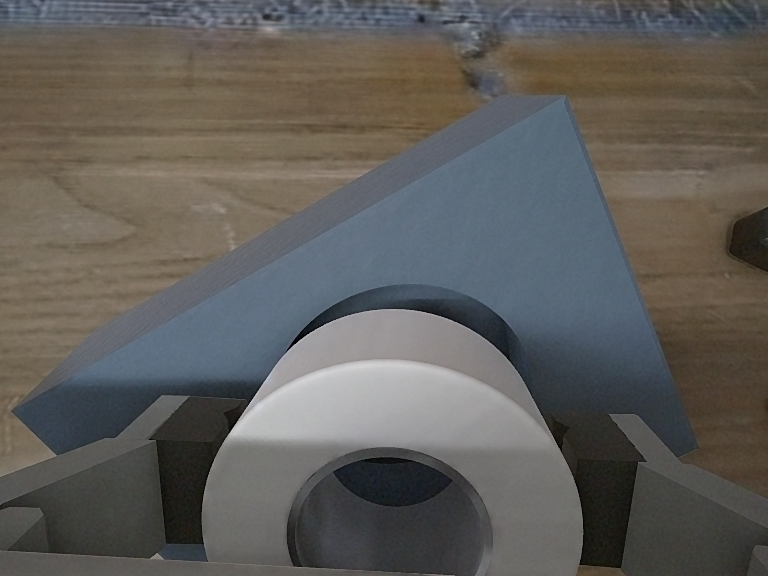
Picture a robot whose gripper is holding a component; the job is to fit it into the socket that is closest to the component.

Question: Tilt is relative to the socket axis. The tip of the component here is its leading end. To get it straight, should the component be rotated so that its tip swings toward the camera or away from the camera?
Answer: Toward the camera
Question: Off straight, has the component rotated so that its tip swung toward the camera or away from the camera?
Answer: Away from the camera
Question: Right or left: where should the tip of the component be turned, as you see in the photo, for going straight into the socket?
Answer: left
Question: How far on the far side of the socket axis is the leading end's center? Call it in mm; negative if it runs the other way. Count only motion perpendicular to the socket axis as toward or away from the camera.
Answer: +0.4
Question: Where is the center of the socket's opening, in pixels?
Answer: (404, 406)
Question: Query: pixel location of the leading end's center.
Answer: (394, 445)
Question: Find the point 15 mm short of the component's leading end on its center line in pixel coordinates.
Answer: (391, 496)
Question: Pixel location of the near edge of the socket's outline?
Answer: (382, 286)
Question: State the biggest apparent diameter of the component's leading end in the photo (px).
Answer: 285
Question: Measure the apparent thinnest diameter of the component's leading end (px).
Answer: 256
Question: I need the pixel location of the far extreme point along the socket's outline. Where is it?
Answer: (422, 505)
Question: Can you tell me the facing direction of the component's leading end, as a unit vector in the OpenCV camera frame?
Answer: [0.05, -0.23, 0.97]
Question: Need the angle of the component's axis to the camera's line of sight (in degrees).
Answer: 31
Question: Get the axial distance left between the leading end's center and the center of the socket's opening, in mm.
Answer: 10.8
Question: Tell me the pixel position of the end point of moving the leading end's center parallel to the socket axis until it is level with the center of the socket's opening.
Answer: (388, 411)
